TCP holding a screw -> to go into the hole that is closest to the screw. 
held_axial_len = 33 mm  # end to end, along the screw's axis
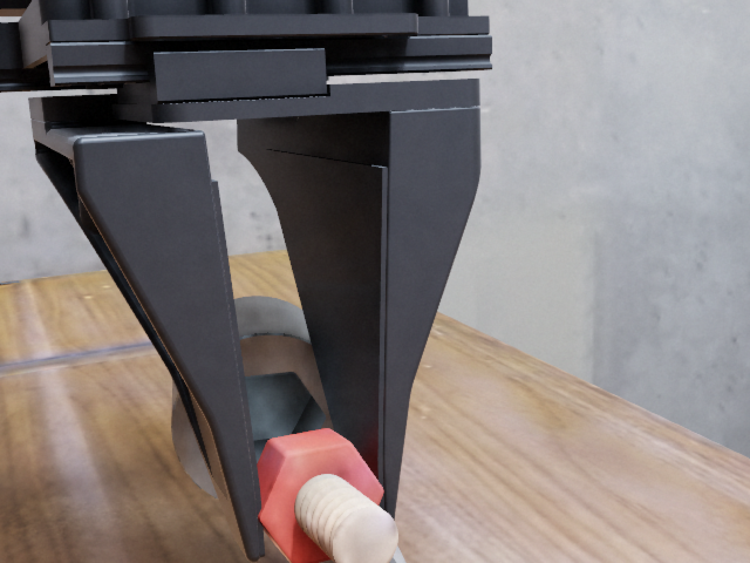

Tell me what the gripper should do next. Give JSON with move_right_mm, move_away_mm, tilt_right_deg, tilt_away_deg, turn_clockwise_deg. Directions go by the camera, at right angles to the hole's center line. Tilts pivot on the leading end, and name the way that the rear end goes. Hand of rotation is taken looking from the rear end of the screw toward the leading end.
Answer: {"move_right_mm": -3.6, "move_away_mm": -2.0, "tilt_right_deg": -13, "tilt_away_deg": 4, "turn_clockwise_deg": 0}
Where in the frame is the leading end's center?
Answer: [302, 485]
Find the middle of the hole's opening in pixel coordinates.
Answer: [267, 423]
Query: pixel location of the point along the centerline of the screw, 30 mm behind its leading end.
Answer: [360, 537]
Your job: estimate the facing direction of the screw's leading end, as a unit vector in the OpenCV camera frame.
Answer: [-0.40, -0.08, 0.91]
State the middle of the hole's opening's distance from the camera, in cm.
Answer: 21.1 cm
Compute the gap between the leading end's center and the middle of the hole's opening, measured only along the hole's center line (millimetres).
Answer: 32 mm
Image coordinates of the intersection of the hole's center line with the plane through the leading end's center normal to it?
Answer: [282, 482]
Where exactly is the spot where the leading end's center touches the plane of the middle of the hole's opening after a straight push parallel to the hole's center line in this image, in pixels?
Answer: [284, 427]
